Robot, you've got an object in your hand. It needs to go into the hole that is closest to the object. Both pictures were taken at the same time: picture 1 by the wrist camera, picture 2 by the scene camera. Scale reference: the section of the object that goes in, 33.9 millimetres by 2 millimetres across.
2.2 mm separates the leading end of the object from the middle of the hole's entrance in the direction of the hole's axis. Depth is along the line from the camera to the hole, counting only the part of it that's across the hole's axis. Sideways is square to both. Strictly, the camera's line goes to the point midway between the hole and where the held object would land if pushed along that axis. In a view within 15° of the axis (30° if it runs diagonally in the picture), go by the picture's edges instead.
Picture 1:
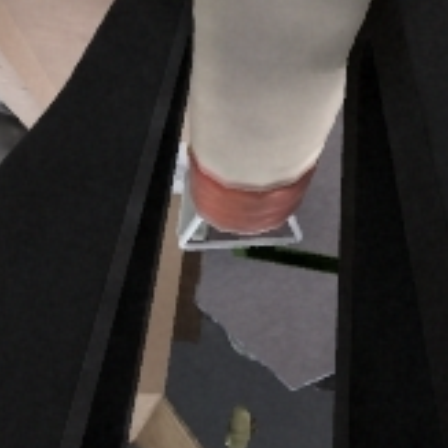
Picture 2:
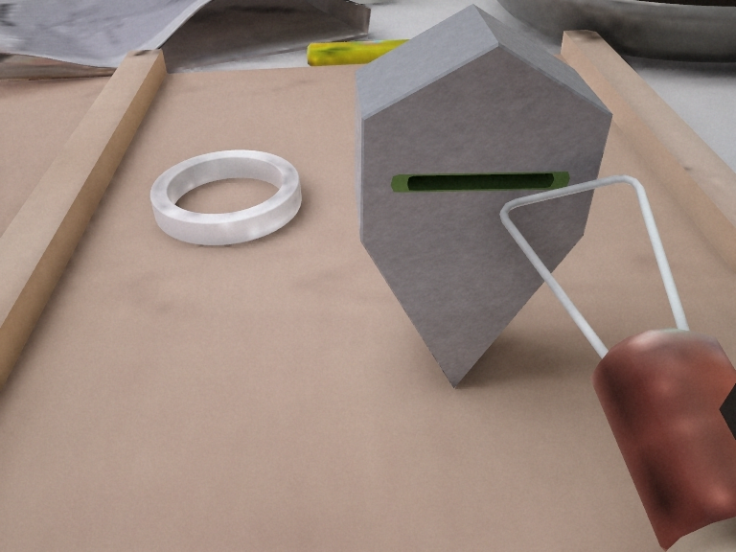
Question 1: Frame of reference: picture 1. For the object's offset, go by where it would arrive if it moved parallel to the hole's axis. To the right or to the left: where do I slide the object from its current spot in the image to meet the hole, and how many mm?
To the right, 19.7 mm
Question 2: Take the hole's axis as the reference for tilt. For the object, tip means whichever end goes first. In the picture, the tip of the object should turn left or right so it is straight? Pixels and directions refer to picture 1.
left
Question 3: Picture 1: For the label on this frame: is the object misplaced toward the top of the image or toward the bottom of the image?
Top
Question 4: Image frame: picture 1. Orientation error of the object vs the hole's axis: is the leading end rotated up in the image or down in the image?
Down
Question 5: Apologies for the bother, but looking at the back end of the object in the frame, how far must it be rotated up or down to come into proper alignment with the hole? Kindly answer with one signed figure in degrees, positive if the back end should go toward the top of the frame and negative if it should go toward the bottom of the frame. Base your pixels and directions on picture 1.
-10°
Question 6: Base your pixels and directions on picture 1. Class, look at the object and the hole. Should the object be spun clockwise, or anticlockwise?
clockwise
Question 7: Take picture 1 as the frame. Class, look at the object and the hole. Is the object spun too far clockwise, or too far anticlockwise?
anticlockwise
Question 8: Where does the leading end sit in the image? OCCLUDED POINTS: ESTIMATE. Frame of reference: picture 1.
(238, 244)
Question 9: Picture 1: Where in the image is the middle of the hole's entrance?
(308, 260)
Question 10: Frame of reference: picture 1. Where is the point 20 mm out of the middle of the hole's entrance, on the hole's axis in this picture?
(321, 259)
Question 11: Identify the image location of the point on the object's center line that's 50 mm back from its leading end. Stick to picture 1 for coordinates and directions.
(248, 197)
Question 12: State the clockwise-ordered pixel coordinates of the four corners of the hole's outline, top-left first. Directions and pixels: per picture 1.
(246, 241), (372, 264), (371, 279), (244, 256)
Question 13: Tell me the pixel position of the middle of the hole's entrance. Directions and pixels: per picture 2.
(480, 182)
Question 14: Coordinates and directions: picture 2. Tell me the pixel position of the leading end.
(564, 188)
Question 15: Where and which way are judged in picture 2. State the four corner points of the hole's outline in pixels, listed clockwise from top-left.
(407, 175), (555, 173), (552, 187), (406, 190)
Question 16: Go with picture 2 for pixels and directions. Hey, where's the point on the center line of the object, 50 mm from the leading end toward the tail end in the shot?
(646, 352)
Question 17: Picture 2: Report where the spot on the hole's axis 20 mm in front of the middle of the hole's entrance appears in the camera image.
(498, 226)
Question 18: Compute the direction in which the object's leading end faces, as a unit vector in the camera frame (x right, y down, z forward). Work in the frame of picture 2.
[-0.12, -0.72, 0.68]
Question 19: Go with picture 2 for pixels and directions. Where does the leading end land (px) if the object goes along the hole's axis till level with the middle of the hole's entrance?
(561, 183)
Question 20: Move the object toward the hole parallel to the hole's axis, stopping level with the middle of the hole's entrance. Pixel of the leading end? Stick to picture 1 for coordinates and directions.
(238, 244)
